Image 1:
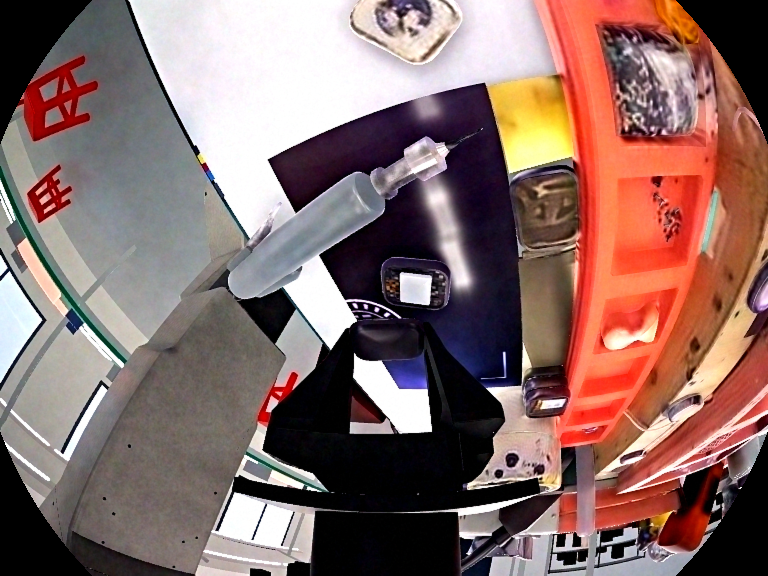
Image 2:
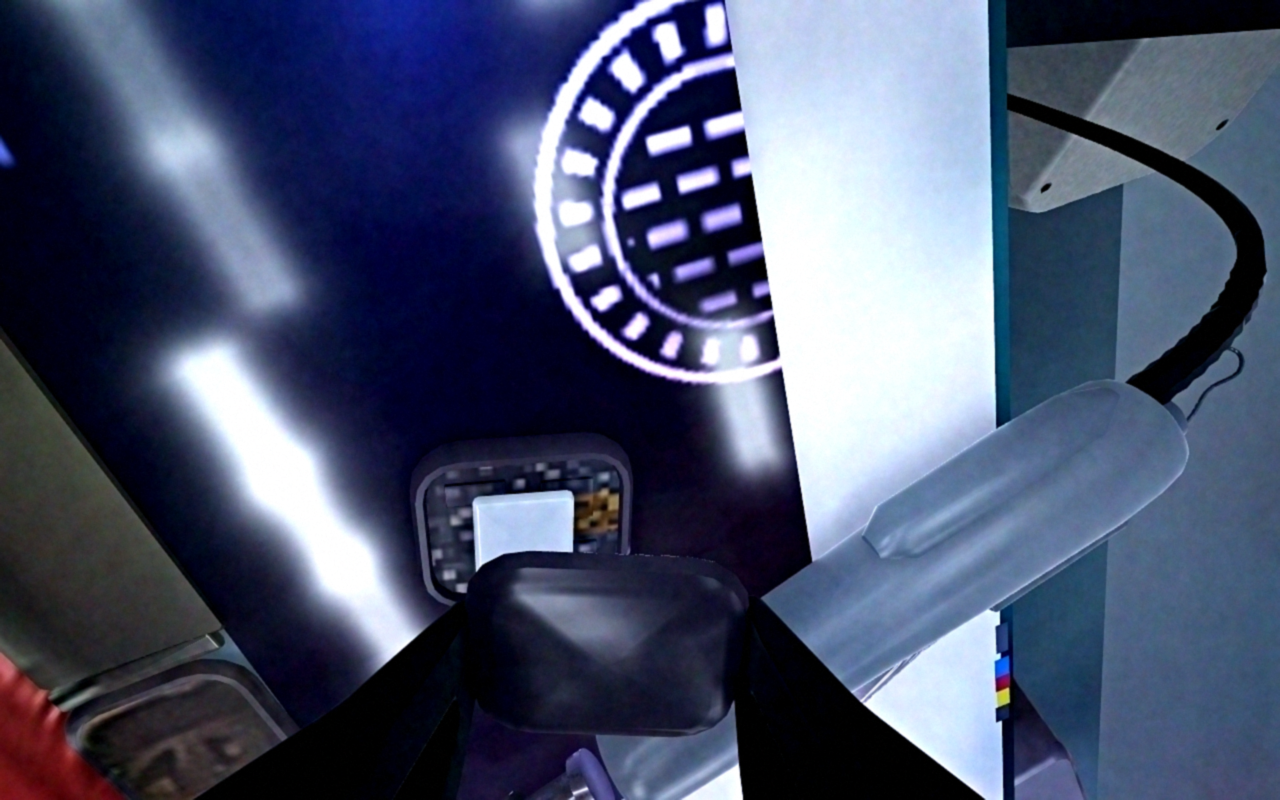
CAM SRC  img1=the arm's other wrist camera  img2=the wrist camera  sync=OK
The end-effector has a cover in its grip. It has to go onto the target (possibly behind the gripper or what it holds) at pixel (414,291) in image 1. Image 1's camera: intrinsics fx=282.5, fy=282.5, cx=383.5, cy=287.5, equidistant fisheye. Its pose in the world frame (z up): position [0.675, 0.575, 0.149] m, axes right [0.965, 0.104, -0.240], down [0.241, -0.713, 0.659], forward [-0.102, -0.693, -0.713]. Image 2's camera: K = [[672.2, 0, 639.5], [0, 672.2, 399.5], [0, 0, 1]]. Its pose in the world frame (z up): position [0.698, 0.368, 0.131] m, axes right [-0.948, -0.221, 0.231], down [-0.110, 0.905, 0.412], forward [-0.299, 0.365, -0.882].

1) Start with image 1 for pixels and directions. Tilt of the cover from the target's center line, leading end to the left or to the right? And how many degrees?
13° left
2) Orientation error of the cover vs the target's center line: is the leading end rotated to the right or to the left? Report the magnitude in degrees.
13° left
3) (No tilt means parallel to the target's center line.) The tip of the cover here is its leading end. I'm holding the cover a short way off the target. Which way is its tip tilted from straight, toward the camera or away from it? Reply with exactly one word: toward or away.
away
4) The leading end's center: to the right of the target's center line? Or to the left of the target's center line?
left
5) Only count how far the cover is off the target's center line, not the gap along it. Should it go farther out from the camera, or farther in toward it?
Farther in toward the camera, 9 mm.
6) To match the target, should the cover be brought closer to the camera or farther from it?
Closer
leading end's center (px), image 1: (387, 339)
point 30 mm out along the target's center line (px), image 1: (406, 326)
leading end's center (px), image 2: (606, 642)
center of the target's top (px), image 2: (525, 550)
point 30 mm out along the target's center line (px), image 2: (539, 660)
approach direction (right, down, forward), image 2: [-0.23, -0.41, 0.88]
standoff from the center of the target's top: 35 mm
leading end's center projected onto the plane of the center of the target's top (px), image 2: (574, 515)
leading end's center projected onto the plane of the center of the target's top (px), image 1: (400, 297)
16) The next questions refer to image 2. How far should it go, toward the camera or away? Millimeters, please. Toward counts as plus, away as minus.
-6 mm
